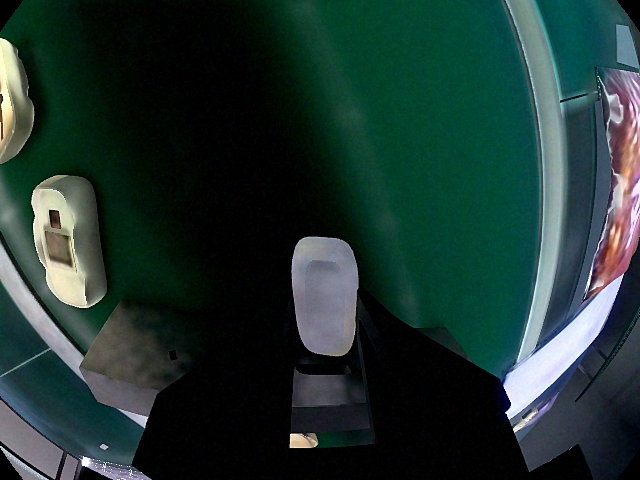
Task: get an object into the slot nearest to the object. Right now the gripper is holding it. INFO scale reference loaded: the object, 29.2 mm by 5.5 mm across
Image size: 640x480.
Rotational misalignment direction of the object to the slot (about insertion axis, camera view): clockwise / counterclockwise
clockwise
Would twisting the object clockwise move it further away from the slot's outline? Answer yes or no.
Yes
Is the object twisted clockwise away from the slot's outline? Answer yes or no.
Yes
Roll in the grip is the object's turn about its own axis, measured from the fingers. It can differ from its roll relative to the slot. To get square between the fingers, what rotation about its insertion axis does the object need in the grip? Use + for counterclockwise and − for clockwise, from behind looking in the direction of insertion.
13°
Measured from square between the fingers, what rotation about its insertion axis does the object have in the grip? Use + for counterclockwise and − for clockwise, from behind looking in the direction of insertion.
-13°
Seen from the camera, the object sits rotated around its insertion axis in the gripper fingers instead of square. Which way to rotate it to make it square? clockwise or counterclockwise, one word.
counterclockwise
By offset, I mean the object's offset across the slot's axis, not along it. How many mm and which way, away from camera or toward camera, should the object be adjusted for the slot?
5.6 mm toward the camera.
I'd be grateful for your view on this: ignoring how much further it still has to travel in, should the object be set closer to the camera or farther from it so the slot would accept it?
closer
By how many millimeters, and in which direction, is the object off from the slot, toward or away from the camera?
5.6 mm away from the camera
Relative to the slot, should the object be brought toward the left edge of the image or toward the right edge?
It should be brought toward the right edge.
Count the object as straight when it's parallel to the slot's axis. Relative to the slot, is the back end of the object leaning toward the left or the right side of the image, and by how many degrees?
Toward the left side, 12 degrees
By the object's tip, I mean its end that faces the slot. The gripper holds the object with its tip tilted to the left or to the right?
The tip is tilted to the right.
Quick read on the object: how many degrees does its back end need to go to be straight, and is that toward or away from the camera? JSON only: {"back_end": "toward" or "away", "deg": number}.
{"back_end": "away", "deg": 12}
